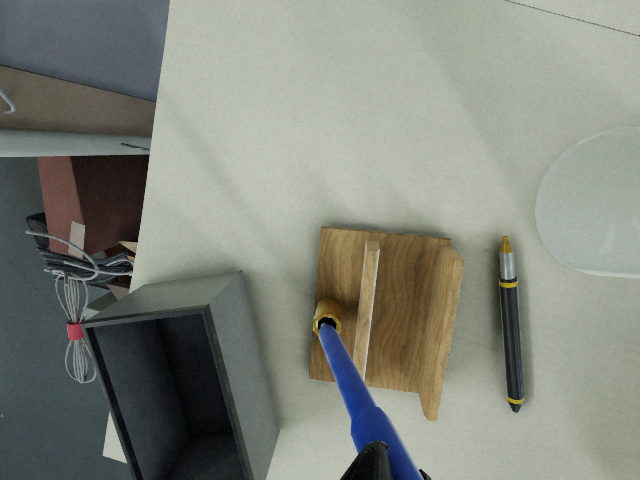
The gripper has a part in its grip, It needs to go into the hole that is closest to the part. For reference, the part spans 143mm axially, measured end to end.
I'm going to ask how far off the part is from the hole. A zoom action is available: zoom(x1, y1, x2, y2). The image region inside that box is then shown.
zoom(290, 260, 390, 360)
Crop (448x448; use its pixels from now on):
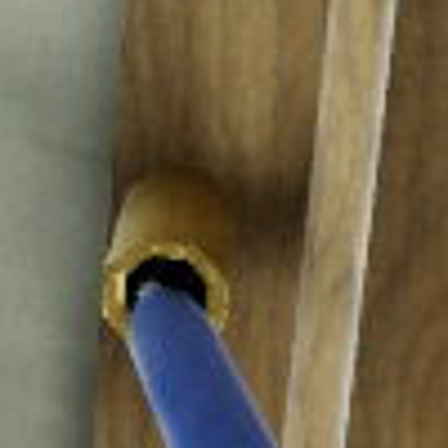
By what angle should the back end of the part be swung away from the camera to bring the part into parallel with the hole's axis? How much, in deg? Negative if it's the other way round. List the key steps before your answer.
Leading end at [149, 289]
30 mm back along its center line: [191, 380]
If it were straight, that would be at [124, 403]
The difference has a component of 31.8 px nearer to the camera
At about 7.7 px/mm, that's 31.8 / 7.7 = 4.1 mm
Its back end leans asin(4.1 / 30) = 8° that way, so its leading end points further from the camera
Final answer: 8
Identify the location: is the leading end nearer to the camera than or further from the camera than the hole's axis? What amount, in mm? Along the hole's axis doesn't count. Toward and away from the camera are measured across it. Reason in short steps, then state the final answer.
Leading end at [149, 289], hole at [165, 298]
Gap along the axis ≈ 3.9 mm
Pushed straight in, it lands at [152, 276]
Its miss has a component of 18.5 px nearer to the camera
Scale that way ≈ 6.7 px/mm
Offset = 18.5 / 6.7 = 2.8 mm
Final answer: nearer, 2.8 mm
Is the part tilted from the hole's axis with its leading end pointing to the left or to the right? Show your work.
Leading end at [149, 289]
30 mm back along its center line: [191, 380]
If it were straight, that would be at [124, 403]
The difference has a component of 61.2 px to the right
At about 8.56 px/mm, that's 61.2 / 8.56 = 7.1 mm
Its back end leans asin(7.1 / 30) = 14° that way, so its leading end points to the left
Final answer: left
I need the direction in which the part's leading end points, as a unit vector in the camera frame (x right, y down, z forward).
[-0.16, -0.14, 0.98]
